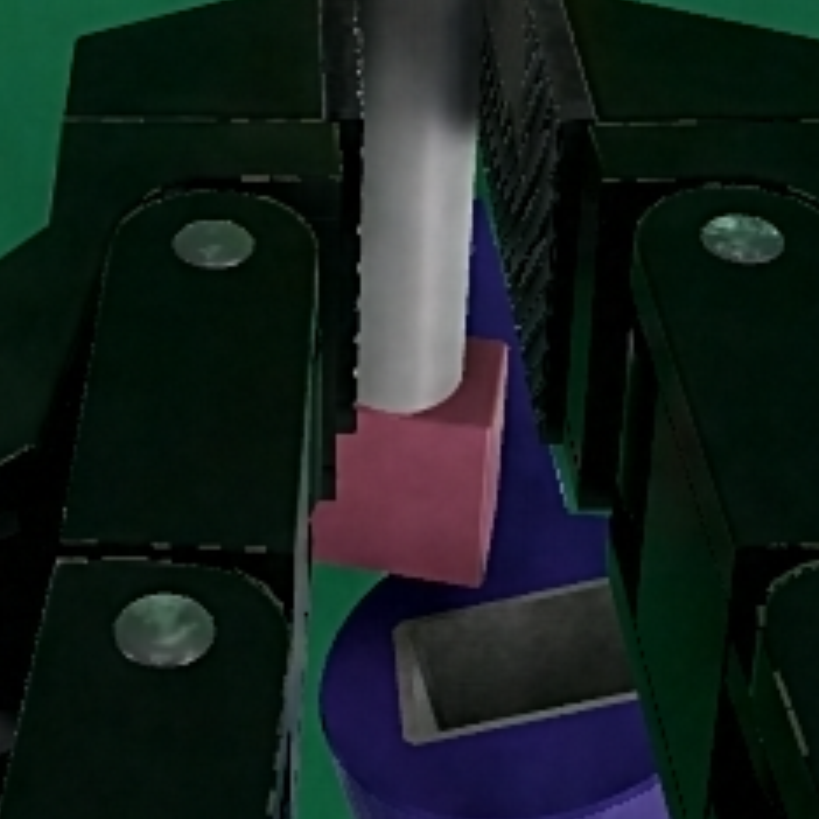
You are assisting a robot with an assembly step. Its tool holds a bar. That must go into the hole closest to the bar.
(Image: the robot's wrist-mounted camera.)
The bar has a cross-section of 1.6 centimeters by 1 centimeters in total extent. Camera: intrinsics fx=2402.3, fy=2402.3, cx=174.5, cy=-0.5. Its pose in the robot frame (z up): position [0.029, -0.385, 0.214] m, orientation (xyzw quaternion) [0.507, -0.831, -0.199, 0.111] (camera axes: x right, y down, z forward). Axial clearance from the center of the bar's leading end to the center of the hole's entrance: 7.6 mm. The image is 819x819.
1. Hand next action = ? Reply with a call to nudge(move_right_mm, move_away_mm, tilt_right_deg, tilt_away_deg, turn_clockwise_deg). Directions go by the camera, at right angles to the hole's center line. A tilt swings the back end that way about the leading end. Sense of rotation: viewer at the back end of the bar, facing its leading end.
nudge(7.5, -9.8, -14, 11, -14)
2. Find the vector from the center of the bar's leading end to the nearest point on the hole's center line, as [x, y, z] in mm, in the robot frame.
[-1.7, -8.3, 8.9]
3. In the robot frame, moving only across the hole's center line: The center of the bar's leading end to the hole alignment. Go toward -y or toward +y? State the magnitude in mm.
8.3 mm -y
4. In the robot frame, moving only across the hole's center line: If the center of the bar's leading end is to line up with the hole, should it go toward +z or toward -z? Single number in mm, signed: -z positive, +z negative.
-8.9
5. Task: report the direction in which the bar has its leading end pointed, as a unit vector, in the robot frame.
[-0.89, 0.44, -0.15]
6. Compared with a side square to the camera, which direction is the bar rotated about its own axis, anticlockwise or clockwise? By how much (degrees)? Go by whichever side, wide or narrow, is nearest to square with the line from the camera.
7° clockwise
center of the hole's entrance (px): (527, 656)
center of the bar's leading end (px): (390, 530)
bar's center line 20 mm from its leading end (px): (397, 347)
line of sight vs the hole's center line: 48°
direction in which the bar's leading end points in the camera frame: [0.02, 0.82, 0.57]
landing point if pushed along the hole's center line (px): (412, 602)
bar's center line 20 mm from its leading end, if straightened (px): (327, 330)
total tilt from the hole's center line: 17°
